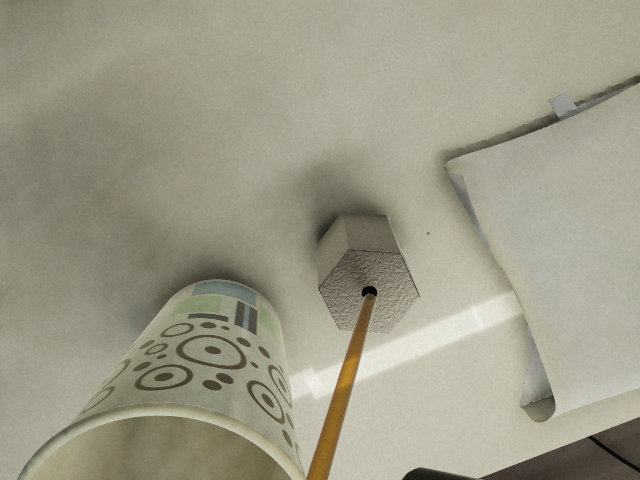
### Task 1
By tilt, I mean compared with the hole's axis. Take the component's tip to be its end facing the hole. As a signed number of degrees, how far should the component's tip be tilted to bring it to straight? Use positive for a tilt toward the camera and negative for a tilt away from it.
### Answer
+3°
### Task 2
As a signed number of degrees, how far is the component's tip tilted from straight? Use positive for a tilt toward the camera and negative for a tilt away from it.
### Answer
-3°
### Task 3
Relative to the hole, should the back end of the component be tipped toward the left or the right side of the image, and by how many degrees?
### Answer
Toward the right side, 12 degrees
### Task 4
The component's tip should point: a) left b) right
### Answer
a
